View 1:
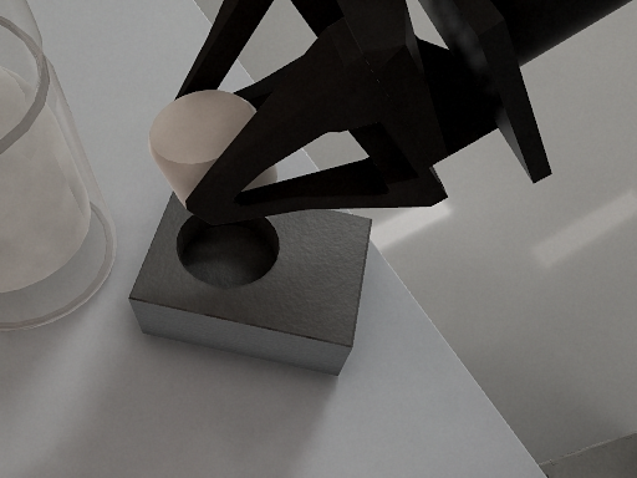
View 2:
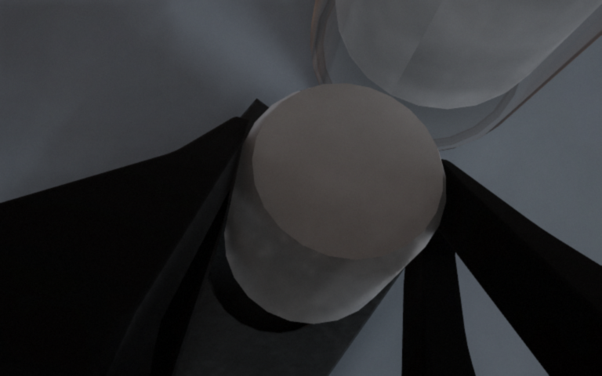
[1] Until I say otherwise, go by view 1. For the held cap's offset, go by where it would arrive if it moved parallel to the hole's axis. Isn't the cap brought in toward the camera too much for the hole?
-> No
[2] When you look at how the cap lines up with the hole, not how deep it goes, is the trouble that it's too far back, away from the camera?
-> Yes
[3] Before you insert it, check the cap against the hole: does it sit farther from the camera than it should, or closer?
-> Farther
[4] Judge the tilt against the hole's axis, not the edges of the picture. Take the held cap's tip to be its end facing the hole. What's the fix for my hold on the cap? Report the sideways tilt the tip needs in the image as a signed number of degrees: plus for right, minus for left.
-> -15°
